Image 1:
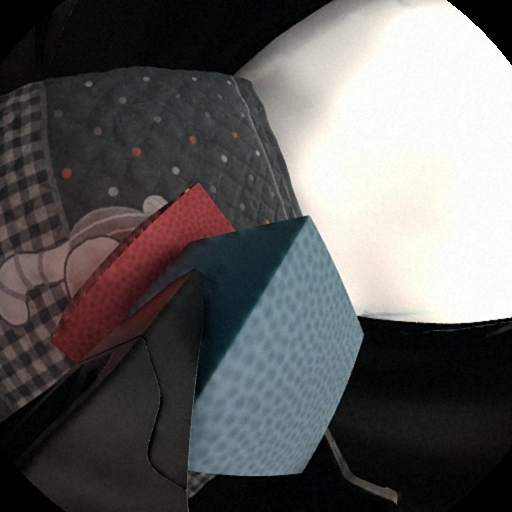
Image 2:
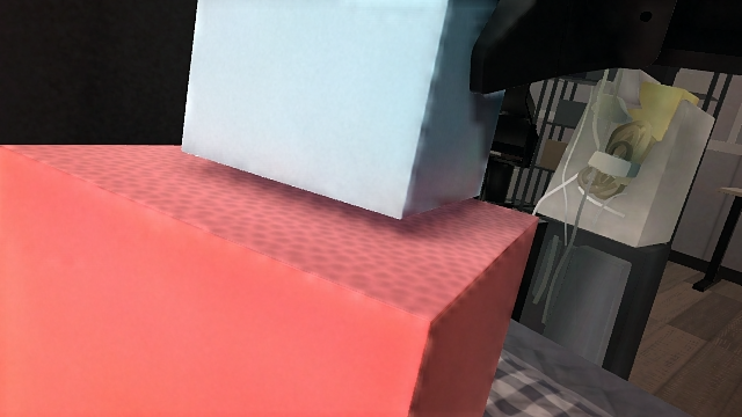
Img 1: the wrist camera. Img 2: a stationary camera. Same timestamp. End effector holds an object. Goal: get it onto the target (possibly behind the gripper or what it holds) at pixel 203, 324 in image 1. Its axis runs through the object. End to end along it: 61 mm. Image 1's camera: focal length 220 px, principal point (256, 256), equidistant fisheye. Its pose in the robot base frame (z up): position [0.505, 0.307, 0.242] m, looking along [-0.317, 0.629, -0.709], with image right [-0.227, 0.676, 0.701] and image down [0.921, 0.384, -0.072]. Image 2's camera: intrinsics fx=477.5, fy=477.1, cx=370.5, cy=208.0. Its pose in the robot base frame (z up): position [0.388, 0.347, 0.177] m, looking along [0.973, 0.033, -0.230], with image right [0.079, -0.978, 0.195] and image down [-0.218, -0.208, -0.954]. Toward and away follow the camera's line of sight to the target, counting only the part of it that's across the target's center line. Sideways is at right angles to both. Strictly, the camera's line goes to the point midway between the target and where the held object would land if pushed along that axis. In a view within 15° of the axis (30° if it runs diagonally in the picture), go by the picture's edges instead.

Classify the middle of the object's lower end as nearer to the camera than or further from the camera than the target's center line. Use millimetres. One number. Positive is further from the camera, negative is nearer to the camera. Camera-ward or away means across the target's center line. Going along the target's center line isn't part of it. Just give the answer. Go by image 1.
-5.2
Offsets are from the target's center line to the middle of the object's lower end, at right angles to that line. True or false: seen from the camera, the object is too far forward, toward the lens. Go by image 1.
True
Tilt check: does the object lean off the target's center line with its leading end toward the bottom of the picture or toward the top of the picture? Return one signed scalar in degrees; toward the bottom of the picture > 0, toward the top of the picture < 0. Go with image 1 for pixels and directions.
-1.0
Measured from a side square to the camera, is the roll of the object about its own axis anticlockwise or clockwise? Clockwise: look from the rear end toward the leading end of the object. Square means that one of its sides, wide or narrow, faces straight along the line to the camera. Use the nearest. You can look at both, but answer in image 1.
clockwise
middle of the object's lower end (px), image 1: (193, 334)
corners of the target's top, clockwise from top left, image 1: (199, 180), (291, 304), (217, 435), (48, 343)
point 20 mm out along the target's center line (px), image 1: (228, 332)
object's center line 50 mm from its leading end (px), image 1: (279, 370)
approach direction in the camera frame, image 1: [-0.70, 0.07, 0.71]
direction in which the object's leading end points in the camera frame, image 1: [-0.70, 0.06, 0.71]
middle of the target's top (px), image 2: (319, 187)
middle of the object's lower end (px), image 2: (346, 176)
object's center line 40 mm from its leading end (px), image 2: (375, 22)
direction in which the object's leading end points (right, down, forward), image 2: [-0.20, 0.96, 0.21]
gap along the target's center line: 3.3 mm
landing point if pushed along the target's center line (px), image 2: (344, 188)
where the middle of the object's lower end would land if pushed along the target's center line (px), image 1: (190, 332)
